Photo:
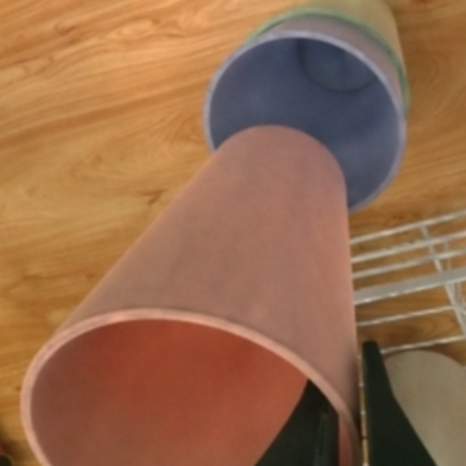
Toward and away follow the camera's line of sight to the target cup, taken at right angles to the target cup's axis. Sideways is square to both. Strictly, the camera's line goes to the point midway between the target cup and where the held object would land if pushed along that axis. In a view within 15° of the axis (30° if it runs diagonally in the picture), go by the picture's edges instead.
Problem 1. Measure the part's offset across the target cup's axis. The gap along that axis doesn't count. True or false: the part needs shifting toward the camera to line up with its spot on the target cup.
True
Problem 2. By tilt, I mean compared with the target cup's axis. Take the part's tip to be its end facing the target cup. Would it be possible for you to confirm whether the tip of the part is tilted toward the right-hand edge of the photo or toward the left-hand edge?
It is tilted toward the left-hand edge.
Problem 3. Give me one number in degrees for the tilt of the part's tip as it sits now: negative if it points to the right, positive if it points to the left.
+4°
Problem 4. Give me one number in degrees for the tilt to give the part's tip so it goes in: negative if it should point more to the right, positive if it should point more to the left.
-4°
